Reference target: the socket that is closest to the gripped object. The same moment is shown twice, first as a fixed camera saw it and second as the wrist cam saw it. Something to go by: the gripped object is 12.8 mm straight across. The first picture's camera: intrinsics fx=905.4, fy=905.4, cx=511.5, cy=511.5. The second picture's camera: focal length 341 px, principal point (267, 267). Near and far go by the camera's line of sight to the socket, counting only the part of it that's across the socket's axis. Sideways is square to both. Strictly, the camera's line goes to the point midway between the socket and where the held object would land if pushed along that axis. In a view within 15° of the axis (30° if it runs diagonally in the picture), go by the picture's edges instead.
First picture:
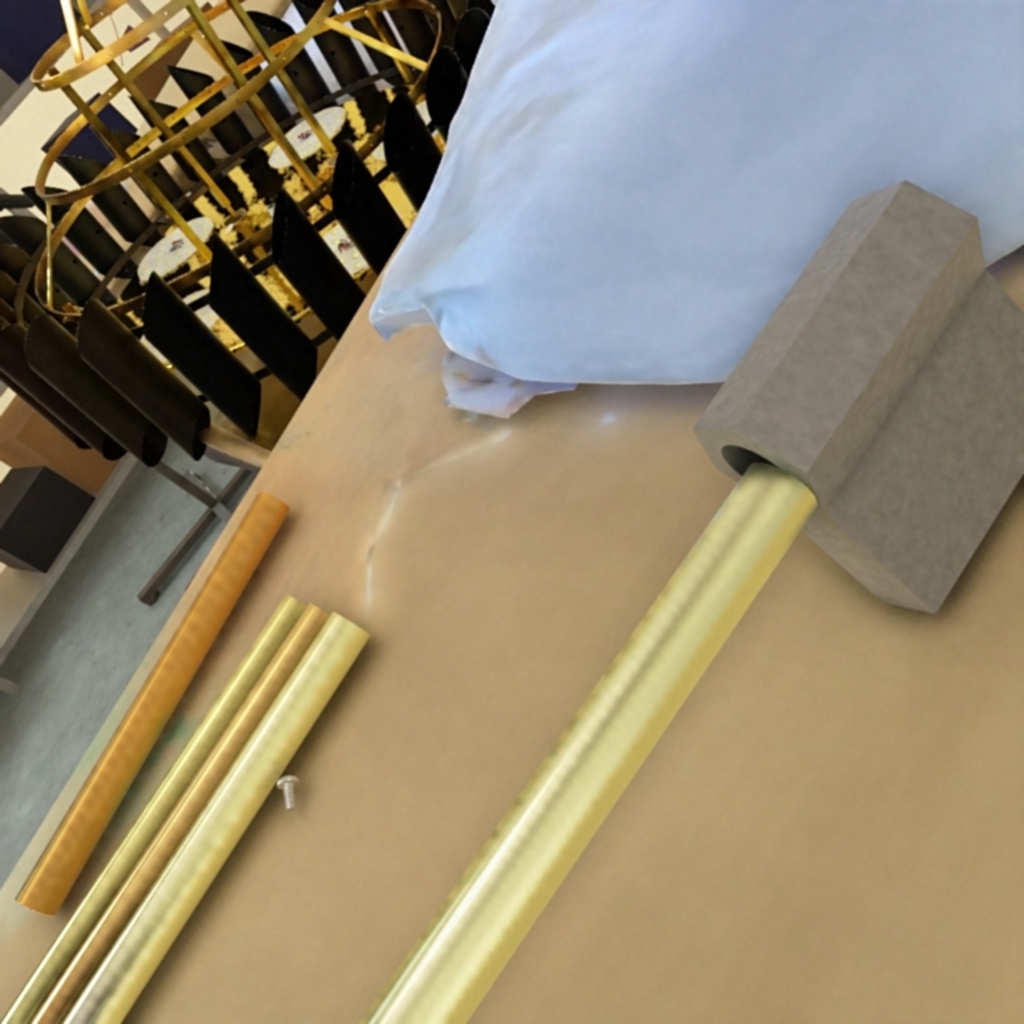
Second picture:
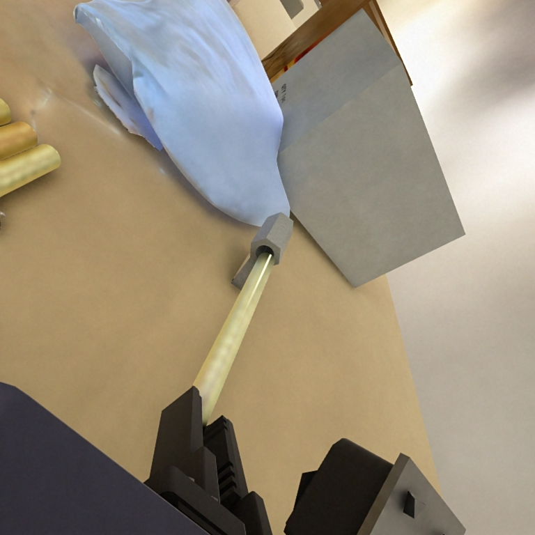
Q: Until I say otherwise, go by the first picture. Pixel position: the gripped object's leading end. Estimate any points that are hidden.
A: (782, 486)
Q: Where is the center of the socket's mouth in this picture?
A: (757, 470)
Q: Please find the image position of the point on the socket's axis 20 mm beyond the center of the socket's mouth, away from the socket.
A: (693, 565)
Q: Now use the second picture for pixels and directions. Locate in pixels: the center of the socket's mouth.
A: (264, 253)
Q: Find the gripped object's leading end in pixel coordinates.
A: (266, 260)
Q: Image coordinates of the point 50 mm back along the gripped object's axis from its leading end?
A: (248, 297)
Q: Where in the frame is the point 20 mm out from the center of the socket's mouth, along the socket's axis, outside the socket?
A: (257, 267)
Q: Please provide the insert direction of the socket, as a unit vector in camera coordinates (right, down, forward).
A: [0.24, -0.49, 0.84]
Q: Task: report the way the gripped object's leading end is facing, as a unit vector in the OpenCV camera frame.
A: [0.22, -0.49, 0.85]
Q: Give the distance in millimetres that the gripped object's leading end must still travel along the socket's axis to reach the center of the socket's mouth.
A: 0.6 mm
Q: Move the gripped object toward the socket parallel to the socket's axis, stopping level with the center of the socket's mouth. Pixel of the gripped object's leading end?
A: (266, 259)
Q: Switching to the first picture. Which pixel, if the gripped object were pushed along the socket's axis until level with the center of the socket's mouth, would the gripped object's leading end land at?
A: (784, 483)
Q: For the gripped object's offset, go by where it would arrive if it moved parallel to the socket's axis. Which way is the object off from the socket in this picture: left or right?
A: right
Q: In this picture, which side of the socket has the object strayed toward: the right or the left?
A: It has strayed toward the right.
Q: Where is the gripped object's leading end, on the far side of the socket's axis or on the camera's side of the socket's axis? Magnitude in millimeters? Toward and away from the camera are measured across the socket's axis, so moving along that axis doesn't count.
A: camera's side, 1.7 mm
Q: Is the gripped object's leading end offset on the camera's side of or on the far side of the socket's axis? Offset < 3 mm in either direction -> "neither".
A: neither
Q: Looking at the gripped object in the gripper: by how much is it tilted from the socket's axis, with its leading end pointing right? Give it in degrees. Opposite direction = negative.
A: 1
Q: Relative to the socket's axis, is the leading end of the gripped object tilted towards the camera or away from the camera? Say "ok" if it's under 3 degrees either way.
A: ok
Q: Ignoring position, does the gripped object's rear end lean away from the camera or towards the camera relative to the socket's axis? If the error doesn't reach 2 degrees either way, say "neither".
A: neither
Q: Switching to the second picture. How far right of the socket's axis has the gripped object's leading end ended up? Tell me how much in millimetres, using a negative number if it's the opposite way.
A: 3.3
